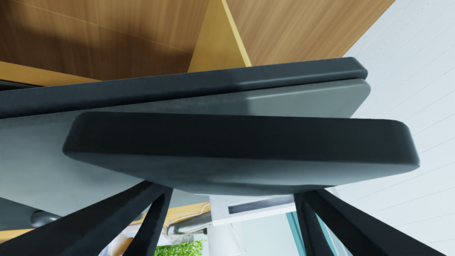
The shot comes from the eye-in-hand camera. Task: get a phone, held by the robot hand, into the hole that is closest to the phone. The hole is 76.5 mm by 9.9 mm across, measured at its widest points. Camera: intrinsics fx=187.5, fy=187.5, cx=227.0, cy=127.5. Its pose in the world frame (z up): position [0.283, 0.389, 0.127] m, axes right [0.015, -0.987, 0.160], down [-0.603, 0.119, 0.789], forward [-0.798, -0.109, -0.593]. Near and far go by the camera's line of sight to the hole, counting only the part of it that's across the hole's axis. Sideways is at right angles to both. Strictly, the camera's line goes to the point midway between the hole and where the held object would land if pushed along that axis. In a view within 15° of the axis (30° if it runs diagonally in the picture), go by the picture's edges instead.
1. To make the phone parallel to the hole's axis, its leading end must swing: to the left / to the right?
Right
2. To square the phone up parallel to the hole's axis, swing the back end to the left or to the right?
Left
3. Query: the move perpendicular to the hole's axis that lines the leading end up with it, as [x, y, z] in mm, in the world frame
[0.6, -31.3, 9.2]
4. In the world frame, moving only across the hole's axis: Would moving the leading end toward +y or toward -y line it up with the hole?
-y
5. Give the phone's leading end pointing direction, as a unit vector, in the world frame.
[-0.97, -0.08, -0.24]
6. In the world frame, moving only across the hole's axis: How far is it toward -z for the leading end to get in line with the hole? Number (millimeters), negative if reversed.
-9.2
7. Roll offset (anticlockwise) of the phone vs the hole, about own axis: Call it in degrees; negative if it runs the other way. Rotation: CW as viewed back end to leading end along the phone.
-12
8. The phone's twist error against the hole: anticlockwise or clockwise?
The twist error is clockwise.
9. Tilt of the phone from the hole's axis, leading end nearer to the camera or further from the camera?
Further
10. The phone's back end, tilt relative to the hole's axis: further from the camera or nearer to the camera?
Nearer
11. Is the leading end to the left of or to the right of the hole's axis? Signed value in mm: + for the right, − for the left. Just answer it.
-31.8
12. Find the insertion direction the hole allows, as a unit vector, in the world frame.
[-1.00, -0.02, 0.00]
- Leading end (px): x=233, y=191
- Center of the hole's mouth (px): x=262, y=203
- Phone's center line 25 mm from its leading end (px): x=233, y=189
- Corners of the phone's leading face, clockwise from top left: x=200, y=185, x=267, y=188, x=268, y=198, x=199, y=195
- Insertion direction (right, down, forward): [0.00, 0.60, 0.80]
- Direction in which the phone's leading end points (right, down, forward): [0.03, 0.38, 0.92]
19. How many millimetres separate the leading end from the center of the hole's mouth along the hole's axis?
Can't tell exactly at this size: about 17 to 41 mm. A closer look would settle it.
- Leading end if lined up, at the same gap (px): x=266, y=195
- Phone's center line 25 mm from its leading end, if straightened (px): x=234, y=182
